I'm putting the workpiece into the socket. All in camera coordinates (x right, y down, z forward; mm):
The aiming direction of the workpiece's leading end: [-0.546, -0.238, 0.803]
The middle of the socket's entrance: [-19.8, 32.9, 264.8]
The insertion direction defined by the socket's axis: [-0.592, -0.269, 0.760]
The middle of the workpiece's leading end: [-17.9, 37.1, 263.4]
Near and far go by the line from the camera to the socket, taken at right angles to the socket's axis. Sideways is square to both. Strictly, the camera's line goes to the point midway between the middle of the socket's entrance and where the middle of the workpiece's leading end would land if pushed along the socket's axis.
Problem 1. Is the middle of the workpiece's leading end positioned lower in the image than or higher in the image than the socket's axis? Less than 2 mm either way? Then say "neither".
lower

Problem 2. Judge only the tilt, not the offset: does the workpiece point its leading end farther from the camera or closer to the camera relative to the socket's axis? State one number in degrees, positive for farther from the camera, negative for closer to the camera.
4

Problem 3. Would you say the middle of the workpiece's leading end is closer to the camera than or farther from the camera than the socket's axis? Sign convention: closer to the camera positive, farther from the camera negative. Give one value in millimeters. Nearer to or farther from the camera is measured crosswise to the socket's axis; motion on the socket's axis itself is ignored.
-2.3
